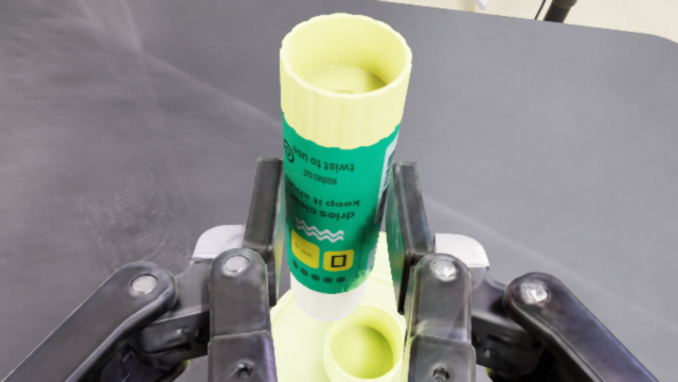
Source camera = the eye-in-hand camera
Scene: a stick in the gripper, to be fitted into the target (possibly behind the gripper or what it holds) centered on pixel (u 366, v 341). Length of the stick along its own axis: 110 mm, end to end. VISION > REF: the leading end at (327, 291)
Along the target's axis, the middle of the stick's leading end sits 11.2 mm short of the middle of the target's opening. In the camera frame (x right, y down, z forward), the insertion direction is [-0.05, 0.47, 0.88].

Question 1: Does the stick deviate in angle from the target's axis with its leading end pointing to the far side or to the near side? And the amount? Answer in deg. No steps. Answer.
near side, 10 degrees
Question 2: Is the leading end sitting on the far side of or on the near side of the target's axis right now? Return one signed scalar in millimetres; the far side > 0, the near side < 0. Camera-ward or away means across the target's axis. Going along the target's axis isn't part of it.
12.1
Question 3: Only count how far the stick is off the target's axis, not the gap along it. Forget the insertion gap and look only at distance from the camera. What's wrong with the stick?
Too far from the camera.
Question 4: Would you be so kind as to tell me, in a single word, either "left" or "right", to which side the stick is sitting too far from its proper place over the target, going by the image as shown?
left
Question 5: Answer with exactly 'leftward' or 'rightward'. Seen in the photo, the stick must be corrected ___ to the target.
rightward
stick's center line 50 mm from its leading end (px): (334, 210)
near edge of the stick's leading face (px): (320, 321)
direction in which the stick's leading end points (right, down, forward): [-0.05, 0.62, 0.78]
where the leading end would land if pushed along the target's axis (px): (327, 300)
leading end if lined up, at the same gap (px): (368, 333)
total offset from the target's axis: 21.3 mm
